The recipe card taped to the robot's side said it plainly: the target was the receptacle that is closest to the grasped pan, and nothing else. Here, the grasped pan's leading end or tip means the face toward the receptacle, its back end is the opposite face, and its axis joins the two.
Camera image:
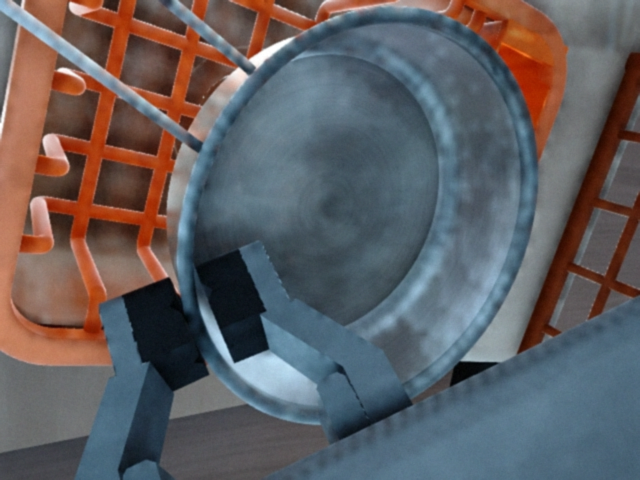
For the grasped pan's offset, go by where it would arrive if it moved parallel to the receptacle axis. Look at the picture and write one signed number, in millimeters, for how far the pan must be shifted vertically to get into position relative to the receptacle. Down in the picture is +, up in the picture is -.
-11.3 mm
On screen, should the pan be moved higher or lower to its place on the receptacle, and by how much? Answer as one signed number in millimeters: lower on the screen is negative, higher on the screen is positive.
+11.3 mm
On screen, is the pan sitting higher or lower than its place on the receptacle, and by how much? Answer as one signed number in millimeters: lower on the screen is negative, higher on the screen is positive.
-11.3 mm
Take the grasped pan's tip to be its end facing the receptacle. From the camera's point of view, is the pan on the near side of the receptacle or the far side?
The near side.
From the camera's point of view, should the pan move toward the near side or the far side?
Toward the far side.
